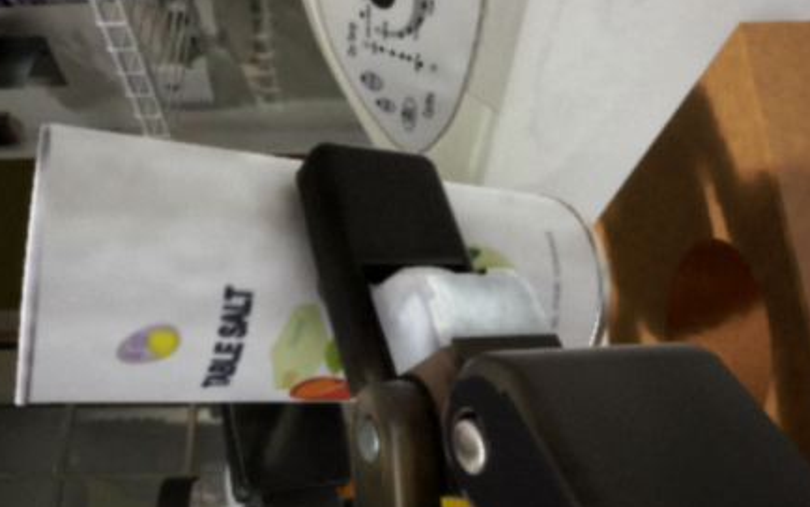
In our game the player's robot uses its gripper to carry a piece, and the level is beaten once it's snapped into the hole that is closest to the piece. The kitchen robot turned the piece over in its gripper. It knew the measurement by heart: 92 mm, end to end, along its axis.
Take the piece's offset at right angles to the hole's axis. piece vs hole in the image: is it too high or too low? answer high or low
high
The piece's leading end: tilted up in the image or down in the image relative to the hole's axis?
down
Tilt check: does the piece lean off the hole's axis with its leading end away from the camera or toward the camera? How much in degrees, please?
away, 26 degrees
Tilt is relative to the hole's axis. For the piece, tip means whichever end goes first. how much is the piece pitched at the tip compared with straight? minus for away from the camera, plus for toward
-26°
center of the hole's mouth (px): (710, 343)
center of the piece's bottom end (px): (533, 298)
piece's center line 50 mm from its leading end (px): (297, 277)
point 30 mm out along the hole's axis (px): (557, 345)
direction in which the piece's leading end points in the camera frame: [0.91, 0.09, 0.42]
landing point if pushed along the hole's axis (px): (710, 296)
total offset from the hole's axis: 9.3 mm
